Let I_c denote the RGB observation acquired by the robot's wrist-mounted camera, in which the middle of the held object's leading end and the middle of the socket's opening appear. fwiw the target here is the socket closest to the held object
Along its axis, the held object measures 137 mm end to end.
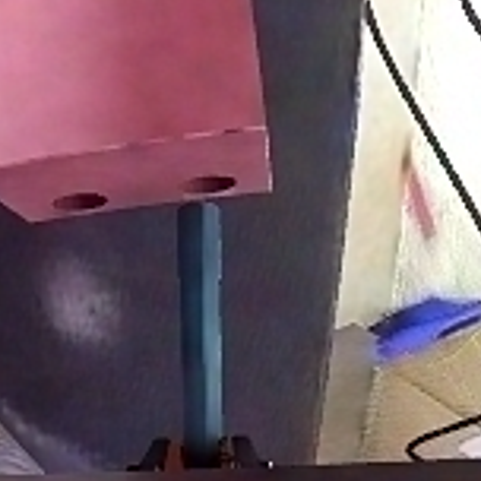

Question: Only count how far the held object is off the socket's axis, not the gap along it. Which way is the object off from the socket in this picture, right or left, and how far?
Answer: Left, 3.0 mm
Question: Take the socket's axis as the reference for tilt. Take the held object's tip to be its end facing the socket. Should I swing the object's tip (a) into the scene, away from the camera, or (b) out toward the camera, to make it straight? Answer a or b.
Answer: b
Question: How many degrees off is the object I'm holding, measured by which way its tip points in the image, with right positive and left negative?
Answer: 4°
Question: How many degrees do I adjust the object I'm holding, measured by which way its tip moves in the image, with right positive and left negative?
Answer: -4°
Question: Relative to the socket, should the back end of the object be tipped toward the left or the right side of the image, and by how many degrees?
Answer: Toward the right side, 4 degrees
